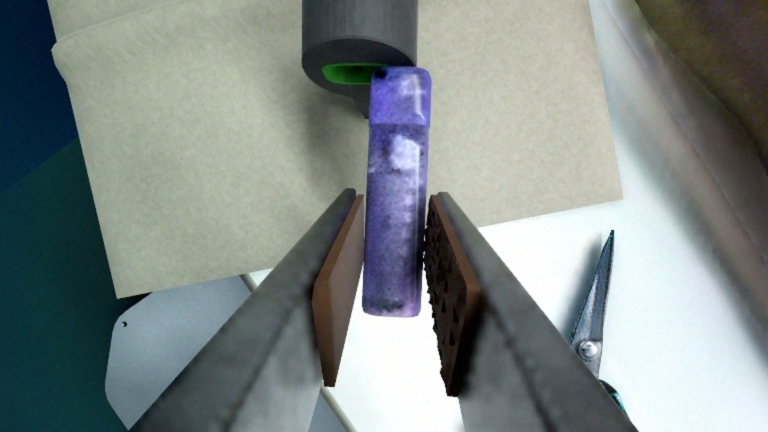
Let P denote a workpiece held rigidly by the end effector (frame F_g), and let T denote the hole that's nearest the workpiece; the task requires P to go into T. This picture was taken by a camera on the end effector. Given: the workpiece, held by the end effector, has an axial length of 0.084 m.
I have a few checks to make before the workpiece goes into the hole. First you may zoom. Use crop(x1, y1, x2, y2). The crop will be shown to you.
crop(190, 0, 520, 330)
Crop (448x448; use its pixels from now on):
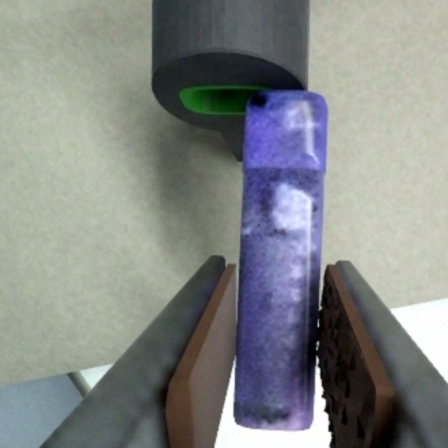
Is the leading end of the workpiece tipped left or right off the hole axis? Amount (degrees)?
1.2 degrees right
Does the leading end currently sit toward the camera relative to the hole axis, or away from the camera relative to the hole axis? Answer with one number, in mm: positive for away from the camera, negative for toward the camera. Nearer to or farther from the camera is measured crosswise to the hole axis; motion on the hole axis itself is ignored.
-4.0
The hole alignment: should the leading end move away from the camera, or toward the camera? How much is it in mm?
4.0 mm away
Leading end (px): x=287, y=99
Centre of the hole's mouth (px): x=231, y=101
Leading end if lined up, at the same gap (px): x=231, y=105
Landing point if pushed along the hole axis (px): x=287, y=95
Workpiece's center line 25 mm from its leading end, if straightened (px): x=284, y=198
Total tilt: 1.3 degrees
